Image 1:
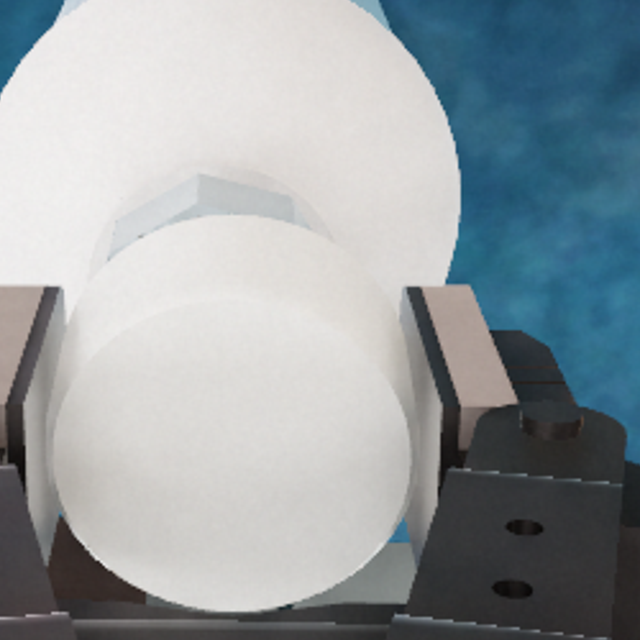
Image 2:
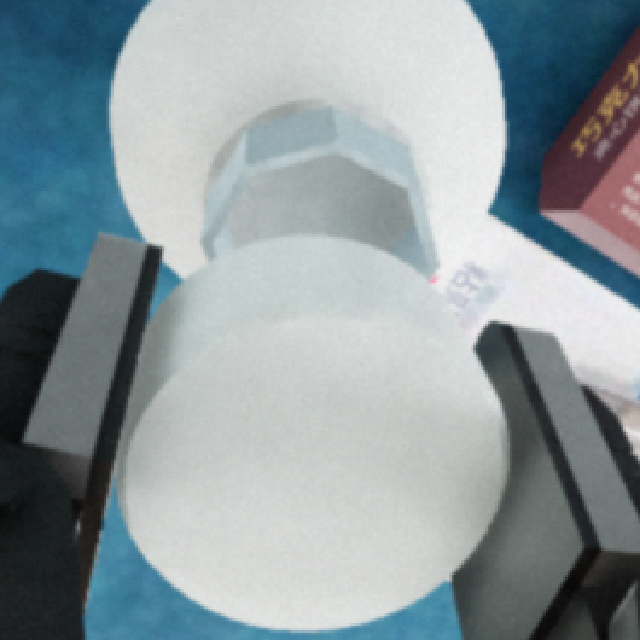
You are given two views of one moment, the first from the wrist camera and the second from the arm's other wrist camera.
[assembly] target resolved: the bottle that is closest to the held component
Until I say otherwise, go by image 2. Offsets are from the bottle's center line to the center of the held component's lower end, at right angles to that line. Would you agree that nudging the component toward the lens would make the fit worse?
No
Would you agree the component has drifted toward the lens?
No
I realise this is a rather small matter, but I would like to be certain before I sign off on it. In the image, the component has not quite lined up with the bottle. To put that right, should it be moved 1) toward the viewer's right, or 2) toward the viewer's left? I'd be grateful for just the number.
1
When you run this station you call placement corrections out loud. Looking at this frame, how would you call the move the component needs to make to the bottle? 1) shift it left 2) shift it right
2
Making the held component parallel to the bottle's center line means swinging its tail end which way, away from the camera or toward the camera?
away
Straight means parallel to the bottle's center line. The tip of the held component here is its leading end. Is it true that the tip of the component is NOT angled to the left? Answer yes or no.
no
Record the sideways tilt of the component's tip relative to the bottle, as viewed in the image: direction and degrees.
Left, 3°
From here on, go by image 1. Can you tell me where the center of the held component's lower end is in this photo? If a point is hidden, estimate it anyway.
[233, 376]
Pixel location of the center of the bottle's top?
[215, 328]
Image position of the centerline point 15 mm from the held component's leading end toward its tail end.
[230, 448]
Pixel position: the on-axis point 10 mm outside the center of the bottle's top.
[214, 357]
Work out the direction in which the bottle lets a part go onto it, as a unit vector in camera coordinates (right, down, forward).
[0.04, -0.36, 0.93]
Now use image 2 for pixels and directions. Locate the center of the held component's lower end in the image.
[302, 397]
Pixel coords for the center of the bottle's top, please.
[321, 254]
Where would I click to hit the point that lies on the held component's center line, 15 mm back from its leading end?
[314, 477]
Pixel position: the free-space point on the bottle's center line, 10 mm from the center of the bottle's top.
[324, 293]
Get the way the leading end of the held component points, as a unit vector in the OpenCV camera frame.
[-0.03, -0.35, 0.93]
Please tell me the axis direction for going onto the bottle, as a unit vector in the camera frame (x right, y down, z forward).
[0.02, -0.45, 0.89]
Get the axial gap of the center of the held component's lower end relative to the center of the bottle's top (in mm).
26.5 mm
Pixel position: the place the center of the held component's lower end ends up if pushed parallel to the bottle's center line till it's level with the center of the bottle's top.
[297, 278]
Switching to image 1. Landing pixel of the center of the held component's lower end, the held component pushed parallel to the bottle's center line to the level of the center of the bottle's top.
[233, 296]
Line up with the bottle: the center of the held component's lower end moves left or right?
left
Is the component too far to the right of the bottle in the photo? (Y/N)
Y
